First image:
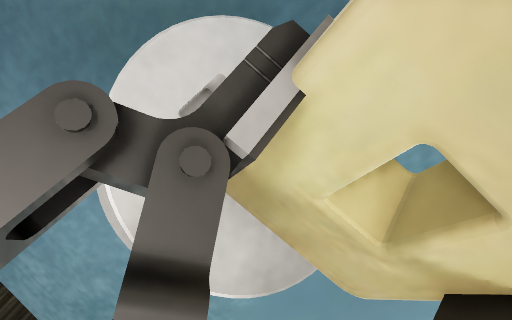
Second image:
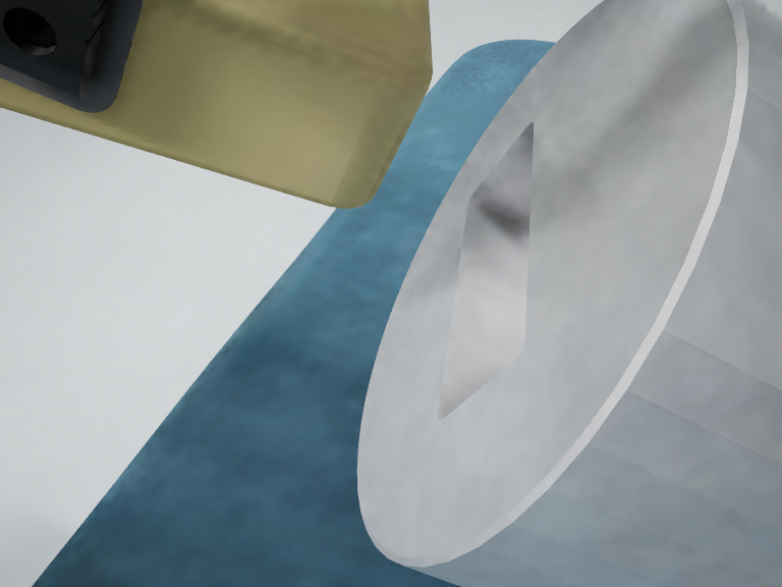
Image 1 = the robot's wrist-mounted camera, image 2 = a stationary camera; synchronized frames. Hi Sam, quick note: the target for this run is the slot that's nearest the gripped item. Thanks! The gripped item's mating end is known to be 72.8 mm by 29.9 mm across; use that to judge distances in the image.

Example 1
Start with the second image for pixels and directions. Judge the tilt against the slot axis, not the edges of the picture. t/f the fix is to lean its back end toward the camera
false

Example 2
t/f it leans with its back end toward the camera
true

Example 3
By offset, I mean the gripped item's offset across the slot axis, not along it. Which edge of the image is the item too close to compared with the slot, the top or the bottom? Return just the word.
top

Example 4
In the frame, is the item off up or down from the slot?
up

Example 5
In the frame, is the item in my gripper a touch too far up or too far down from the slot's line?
up

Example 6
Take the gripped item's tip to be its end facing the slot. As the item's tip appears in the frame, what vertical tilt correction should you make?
Tip tilted down

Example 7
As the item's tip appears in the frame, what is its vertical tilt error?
Tip tilted up
